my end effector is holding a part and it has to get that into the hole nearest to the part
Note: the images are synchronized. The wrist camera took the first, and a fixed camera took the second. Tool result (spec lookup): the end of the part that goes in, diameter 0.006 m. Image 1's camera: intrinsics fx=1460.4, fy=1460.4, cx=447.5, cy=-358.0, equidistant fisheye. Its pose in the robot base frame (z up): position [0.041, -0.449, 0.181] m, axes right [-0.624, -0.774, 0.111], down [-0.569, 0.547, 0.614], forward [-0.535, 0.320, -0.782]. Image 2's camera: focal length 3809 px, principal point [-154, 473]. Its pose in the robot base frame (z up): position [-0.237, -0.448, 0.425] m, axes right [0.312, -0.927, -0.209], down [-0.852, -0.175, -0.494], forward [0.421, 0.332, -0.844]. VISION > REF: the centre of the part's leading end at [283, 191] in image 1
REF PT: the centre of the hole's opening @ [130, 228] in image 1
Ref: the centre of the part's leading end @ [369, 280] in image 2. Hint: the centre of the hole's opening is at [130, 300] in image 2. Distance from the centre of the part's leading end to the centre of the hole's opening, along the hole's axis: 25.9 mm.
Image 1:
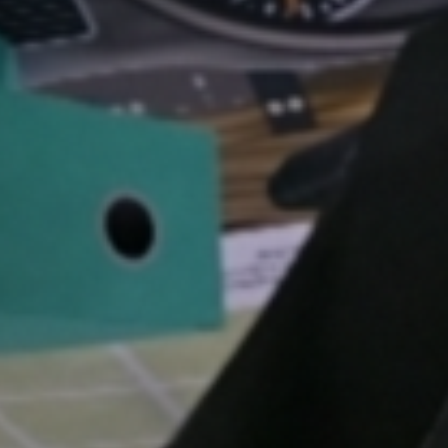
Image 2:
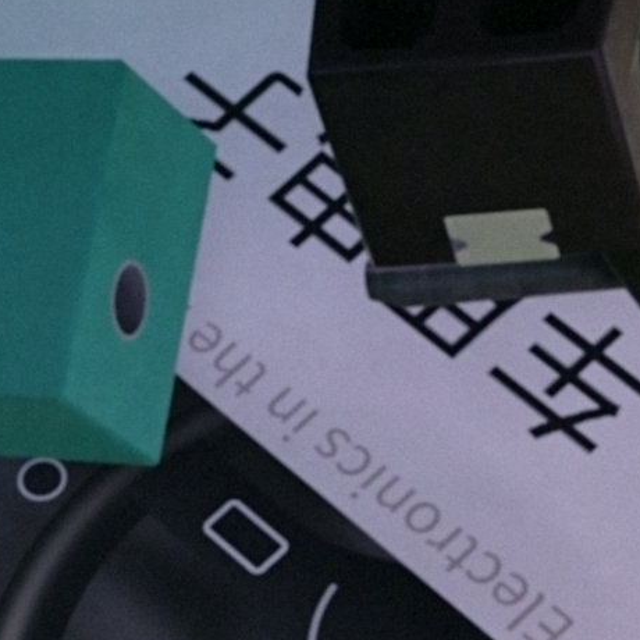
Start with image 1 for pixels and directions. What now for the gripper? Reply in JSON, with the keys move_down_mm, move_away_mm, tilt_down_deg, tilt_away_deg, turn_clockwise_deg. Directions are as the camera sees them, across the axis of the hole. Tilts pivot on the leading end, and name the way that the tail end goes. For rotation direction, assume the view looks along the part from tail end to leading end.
{"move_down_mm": 0.3, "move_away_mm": 2.9, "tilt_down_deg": 7, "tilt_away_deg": 7, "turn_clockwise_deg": 0}
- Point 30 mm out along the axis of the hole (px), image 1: [336, 182]
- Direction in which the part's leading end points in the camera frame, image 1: [-0.66, 0.52, 0.54]
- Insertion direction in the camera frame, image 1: [-0.78, 0.40, 0.49]
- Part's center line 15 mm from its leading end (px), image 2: [521, 266]
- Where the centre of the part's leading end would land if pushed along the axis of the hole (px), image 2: [133, 271]
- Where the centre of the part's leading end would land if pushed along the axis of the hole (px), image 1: [109, 230]
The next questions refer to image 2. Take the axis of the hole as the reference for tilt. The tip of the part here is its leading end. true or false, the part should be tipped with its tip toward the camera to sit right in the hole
false
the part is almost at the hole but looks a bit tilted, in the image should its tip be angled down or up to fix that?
its tip should be angled up.
